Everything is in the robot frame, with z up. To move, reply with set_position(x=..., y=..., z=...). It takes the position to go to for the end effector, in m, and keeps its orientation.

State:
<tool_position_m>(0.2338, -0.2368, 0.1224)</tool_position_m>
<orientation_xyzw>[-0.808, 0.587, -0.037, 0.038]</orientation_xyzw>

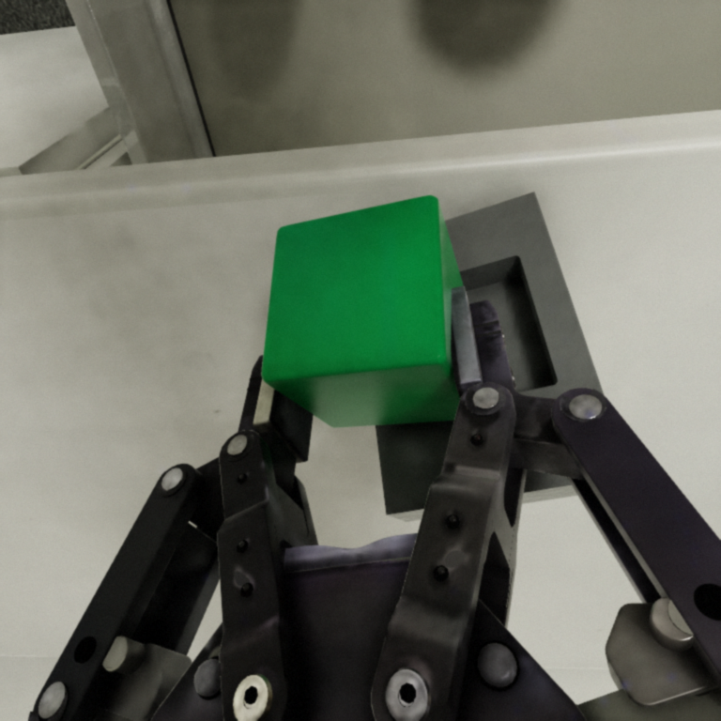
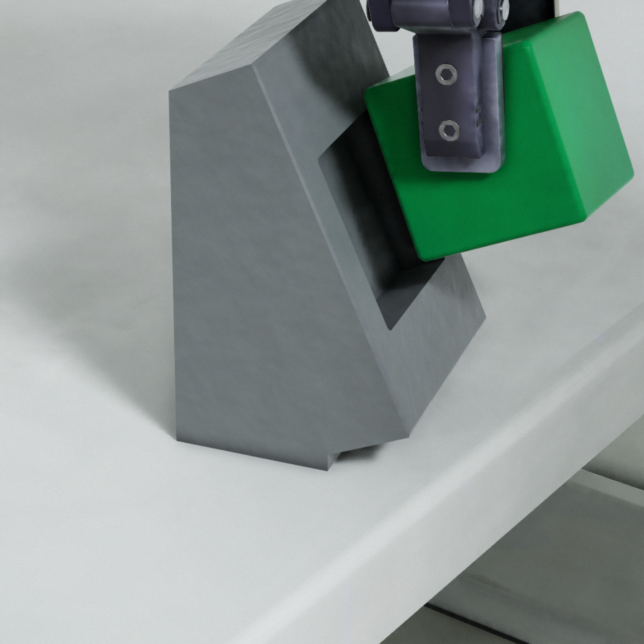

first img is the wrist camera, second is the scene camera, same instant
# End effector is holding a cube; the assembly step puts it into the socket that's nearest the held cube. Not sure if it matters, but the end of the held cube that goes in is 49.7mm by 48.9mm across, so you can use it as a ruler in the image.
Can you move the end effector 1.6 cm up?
set_position(x=0.2338, y=-0.2368, z=0.1384)
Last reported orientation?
[-0.808, 0.587, -0.037, 0.038]
